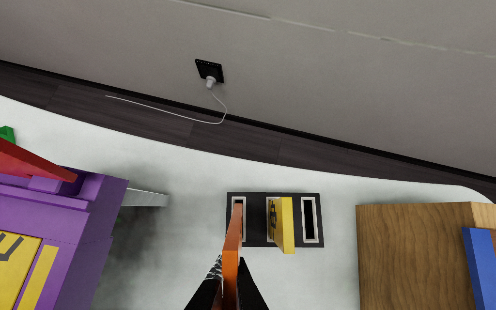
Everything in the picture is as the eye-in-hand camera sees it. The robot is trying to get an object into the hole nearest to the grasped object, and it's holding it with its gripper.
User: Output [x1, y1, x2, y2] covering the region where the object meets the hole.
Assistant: [180, 160, 330, 310]
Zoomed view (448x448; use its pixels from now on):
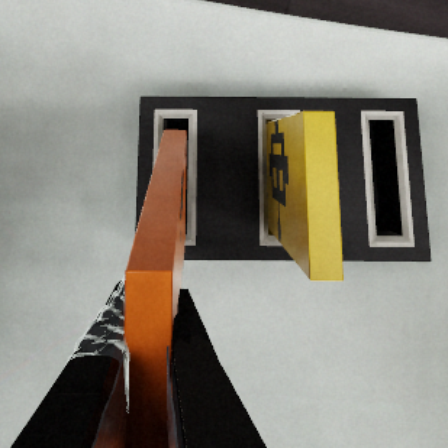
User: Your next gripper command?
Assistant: Tilt the object's rear end 14° up in the image, pivoting on its leading end. Move the object 2.6 mm up in the image. Then slide it straight in.
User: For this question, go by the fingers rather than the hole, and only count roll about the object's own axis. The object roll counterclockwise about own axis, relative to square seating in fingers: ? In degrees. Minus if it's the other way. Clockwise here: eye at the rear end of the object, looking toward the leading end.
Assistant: -1
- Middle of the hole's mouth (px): (174, 175)
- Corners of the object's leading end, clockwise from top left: (163, 129), (186, 129), (184, 242), (161, 242)
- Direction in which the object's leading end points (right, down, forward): [-0.01, 0.03, 1.00]
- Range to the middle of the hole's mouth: 19.5 cm
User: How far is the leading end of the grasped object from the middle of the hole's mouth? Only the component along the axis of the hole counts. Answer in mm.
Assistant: Can't tell exactly when looking along the axis: about 0 to 15 mm. A look from the side would help.
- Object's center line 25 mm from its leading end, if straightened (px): (170, 192)
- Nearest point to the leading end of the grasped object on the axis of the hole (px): (173, 176)
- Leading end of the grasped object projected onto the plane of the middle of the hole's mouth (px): (175, 183)
